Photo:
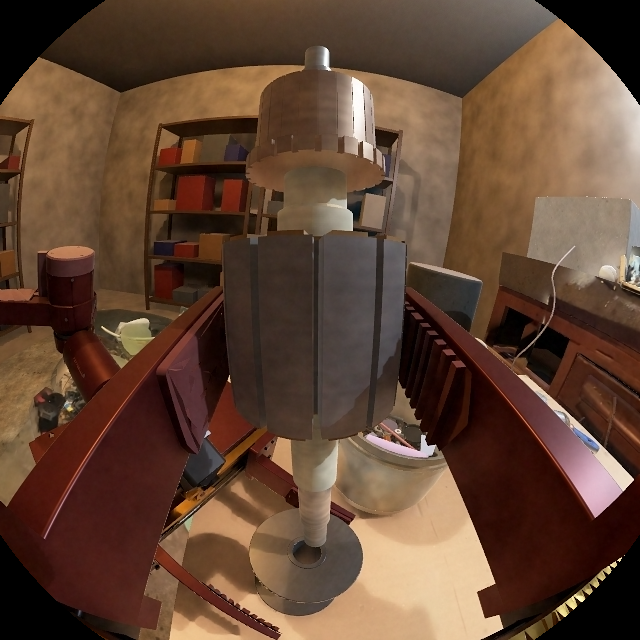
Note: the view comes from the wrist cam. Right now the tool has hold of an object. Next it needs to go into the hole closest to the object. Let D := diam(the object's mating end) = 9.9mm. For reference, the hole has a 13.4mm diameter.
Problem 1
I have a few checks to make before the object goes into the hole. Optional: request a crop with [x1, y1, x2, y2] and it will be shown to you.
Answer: [270, 490, 370, 590]
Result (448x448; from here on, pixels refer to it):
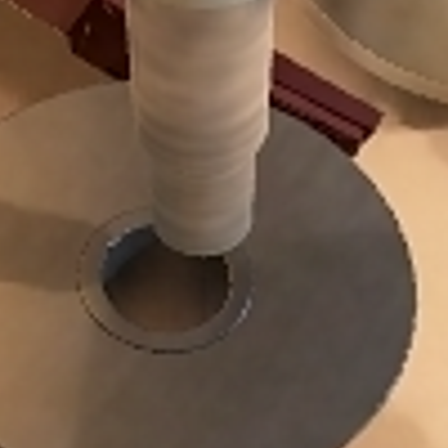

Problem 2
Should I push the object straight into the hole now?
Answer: Not yet. Tilt the object's top 9° right and 5° toward the camera, pivoting on its leading end. Move the object 1.6 mm left and 2.7 mm toward the camera. Then slide it straight in.

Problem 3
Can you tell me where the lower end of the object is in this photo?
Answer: [201, 221]

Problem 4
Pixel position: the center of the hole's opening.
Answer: [166, 277]

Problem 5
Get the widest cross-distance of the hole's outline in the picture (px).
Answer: 129

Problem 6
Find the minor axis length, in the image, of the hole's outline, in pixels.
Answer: 105

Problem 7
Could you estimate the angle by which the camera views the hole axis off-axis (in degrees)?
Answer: 21

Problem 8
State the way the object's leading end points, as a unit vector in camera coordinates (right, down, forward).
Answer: [-0.01, 0.98, 0.21]

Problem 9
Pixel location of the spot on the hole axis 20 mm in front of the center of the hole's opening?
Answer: [187, 211]

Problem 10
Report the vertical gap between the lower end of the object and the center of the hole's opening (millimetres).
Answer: 12.7

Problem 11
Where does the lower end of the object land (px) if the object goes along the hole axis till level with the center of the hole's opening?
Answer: [187, 262]

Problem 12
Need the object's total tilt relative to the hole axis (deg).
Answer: 10
